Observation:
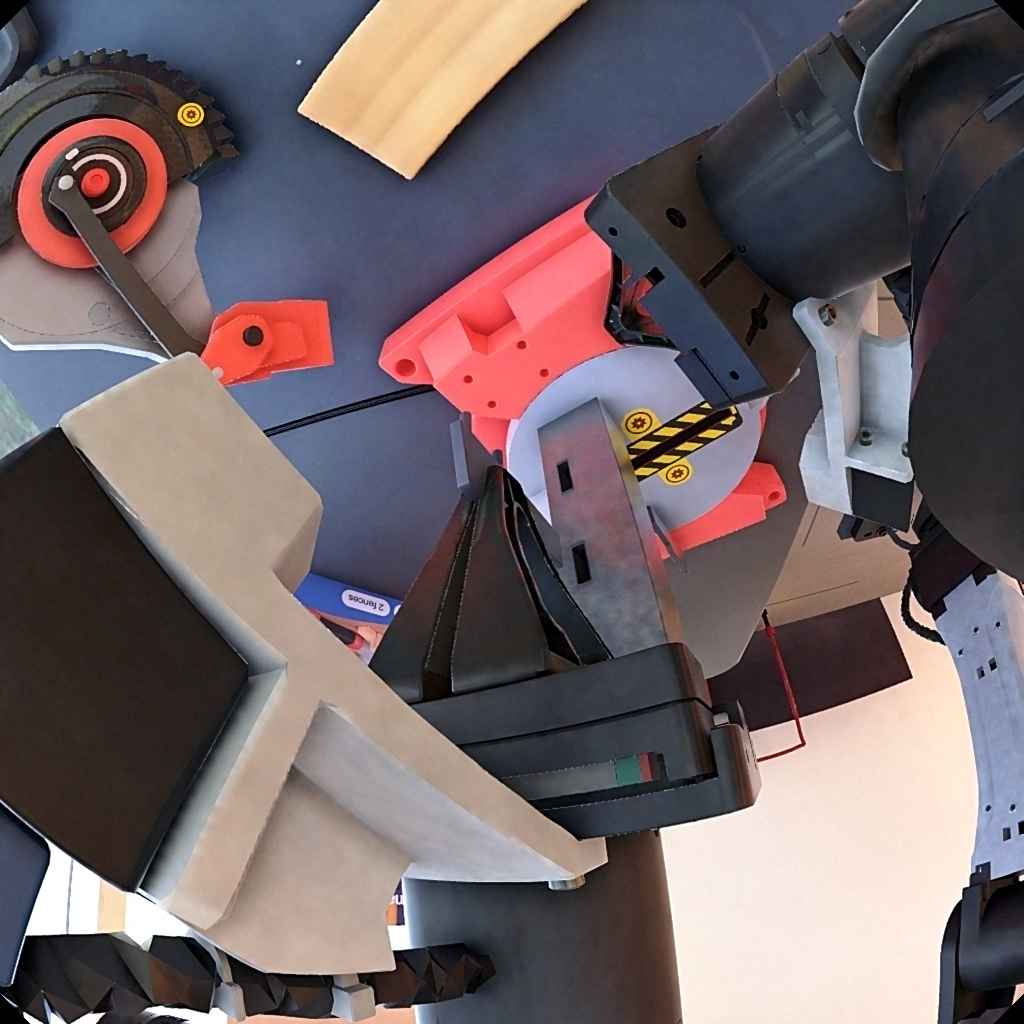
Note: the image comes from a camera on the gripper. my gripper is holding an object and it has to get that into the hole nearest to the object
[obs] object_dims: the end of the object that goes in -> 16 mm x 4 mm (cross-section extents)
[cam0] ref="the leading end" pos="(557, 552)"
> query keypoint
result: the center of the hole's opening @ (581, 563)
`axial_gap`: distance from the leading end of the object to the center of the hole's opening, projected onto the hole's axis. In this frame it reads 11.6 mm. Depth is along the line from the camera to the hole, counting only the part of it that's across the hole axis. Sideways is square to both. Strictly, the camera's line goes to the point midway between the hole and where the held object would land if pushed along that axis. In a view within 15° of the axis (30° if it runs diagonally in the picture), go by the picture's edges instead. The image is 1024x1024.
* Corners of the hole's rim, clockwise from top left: (571, 548), (583, 542), (590, 579), (578, 585)
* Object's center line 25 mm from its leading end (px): (525, 517)
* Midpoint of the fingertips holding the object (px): (494, 480)
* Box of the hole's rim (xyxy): [571, 542, 590, 585]
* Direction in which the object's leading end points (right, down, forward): [0.49, 0.53, 0.69]
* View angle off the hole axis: 40.1°
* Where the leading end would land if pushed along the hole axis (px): (572, 566)
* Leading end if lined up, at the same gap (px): (566, 549)
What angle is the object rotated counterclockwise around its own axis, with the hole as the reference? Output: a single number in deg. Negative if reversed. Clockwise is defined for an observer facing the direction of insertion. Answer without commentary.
-1.0
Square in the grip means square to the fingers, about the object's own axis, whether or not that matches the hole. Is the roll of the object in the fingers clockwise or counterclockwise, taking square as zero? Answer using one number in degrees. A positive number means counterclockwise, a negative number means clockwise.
0.6
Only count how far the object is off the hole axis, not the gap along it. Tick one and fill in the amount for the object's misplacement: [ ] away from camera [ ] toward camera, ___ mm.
Away from camera, 2.2 mm
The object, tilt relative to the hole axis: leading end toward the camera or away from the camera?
Away
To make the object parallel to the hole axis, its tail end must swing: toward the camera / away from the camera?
Away
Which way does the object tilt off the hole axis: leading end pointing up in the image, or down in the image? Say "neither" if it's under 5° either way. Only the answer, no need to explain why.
neither
